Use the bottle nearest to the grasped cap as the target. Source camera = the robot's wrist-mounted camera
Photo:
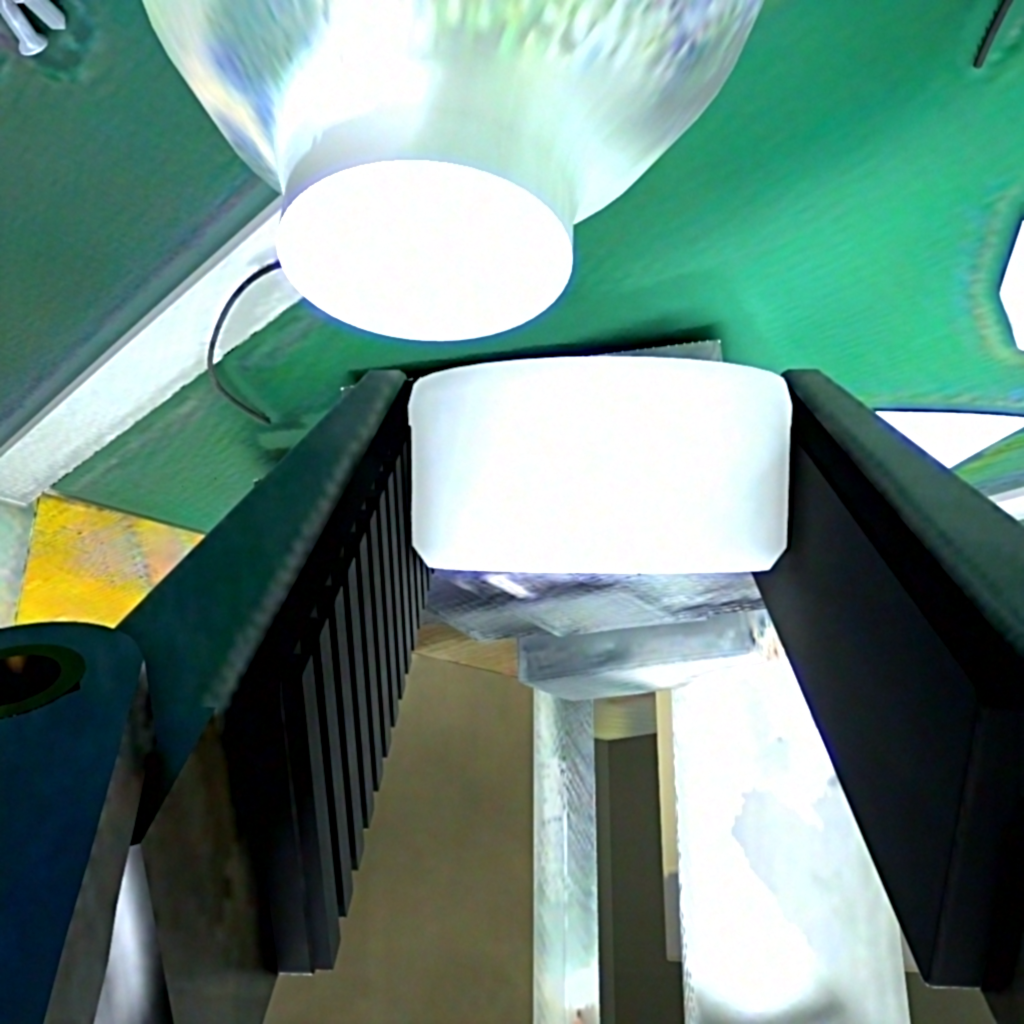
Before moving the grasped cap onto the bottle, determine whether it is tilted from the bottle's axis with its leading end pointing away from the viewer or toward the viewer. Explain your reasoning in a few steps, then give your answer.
If it were straight, the grasped cap would be seen about 61° from end-on
It's seen about 82° from end-on
Its tail end leans 82 - 61 = 21° away from the viewer, so its leading end points toward the viewer
Final answer: Toward
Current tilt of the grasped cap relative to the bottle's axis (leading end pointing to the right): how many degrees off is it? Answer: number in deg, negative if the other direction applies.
0
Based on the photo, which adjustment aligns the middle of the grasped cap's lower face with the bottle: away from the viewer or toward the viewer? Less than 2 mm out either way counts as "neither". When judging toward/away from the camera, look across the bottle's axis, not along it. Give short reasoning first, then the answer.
Leading end at [597, 389], bottle at [425, 262]
Gap along the axis ≈ 15.4 mm
Pushed straight on, it lands at [593, 256]
Its miss has a component of 8.4 px toward the viewer
Scale that way ≈ 5.94 px/mm
Offset = 8.4 / 5.94 = 1.4 mm
Final answer: neither
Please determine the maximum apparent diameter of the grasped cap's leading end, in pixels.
378
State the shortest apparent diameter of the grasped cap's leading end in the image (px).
57
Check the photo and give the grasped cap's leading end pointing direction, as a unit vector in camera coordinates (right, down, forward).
[0.01, -1.00, 0.03]
